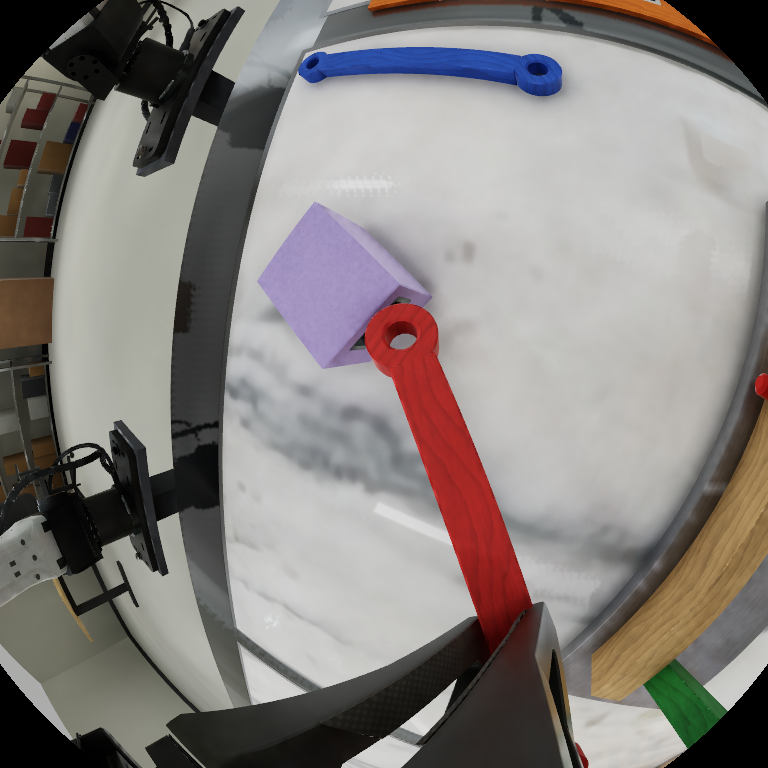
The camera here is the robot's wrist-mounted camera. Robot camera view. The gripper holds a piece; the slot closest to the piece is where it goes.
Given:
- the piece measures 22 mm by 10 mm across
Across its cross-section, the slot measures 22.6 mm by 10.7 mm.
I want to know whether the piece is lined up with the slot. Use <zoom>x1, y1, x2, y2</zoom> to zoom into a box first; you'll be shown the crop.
<zoom>300, 220, 660, 580</zoom>
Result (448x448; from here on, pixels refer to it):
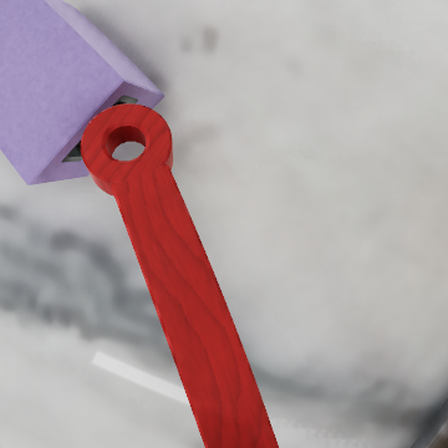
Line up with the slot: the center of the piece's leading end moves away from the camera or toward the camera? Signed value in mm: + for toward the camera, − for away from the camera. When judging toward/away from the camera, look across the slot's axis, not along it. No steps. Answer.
-13
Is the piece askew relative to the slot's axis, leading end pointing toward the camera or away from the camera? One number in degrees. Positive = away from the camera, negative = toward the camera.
+15.4
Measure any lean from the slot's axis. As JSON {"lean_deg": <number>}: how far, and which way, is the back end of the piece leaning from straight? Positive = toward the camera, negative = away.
{"lean_deg": 15.4}
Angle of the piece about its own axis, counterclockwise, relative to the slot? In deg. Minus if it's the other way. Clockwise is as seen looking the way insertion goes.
-26.8
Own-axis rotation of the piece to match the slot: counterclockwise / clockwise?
Counterclockwise
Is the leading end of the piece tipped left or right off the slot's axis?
Right
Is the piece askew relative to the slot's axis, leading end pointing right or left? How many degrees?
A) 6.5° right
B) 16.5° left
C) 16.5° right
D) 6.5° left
C
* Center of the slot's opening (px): [100, 130]
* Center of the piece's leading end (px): [113, 116]
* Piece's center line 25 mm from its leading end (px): [148, 200]
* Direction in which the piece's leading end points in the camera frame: [-0.31, -0.87, 0.38]
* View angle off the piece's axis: 56.5°
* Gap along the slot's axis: 4 mm
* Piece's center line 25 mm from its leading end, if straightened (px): [177, 188]
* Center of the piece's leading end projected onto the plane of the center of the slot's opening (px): [103, 105]
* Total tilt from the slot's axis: 22.4°
